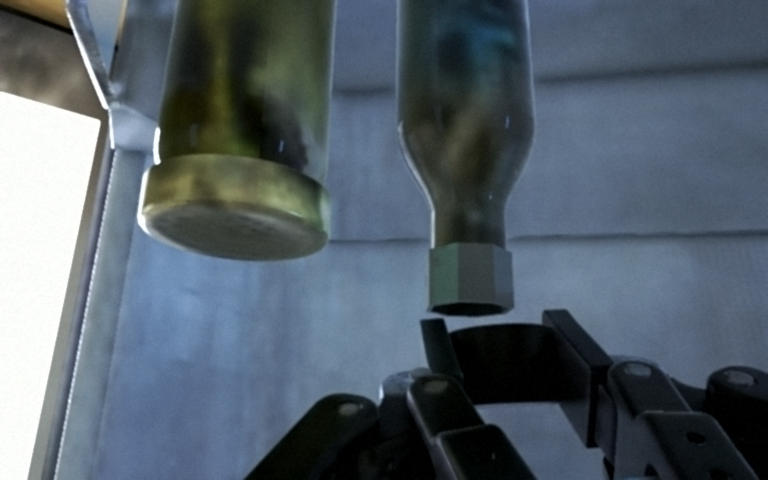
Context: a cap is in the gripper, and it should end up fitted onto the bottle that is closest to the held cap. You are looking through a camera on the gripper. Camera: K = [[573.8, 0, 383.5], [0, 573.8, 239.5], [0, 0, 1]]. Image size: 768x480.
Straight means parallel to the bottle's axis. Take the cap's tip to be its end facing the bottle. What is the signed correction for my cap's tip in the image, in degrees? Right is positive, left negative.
3°
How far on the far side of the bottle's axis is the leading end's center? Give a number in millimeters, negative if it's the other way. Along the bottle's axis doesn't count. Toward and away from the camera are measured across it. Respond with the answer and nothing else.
-0.1
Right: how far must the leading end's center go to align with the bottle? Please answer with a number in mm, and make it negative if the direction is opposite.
-8.0
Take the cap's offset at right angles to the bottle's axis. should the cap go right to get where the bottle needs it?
no
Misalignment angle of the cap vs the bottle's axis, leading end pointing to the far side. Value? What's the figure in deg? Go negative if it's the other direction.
0
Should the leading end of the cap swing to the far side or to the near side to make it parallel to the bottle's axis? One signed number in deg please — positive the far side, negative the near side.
0
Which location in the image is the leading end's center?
(498, 332)
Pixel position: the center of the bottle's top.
(468, 310)
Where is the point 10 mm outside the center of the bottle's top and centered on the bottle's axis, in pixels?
(469, 345)
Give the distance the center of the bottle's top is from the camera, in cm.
16.8 cm
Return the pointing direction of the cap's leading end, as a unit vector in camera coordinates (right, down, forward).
[-0.04, -0.95, 0.32]
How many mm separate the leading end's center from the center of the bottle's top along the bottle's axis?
6.5 mm
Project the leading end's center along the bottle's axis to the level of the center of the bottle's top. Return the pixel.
(497, 309)
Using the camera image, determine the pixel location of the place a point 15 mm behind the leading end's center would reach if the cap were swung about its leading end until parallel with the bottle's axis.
(500, 387)
